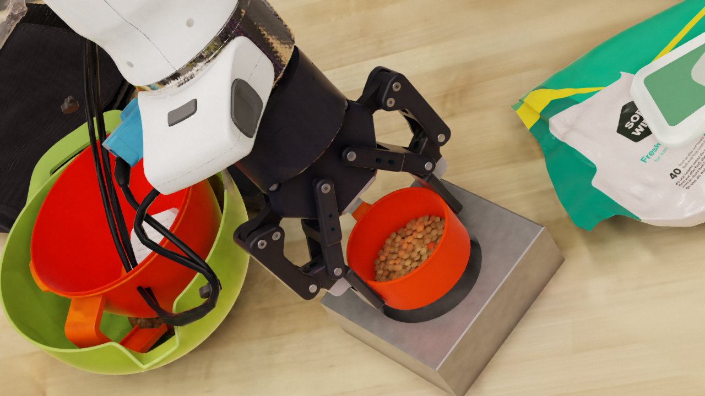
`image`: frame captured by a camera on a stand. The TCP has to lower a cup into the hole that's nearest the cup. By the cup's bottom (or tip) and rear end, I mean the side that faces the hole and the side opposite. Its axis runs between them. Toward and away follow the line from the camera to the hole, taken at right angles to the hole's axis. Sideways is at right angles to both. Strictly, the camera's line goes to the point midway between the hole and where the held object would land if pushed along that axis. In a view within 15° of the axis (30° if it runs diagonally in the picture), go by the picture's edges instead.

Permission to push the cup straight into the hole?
No. Tilt the cup's rear end 3.9° right and 5.3° toward the camera, pivoting on its bottom. Then slide it straight in.
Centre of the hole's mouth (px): (424, 269)
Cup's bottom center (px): (421, 262)
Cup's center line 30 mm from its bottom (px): (398, 237)
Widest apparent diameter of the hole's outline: 121 px
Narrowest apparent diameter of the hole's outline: 93 px
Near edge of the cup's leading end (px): (445, 294)
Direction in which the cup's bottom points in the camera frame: [0.51, 0.56, 0.66]
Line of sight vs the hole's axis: 39.7°
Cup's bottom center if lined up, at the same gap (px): (421, 264)
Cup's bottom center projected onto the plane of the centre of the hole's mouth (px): (425, 267)
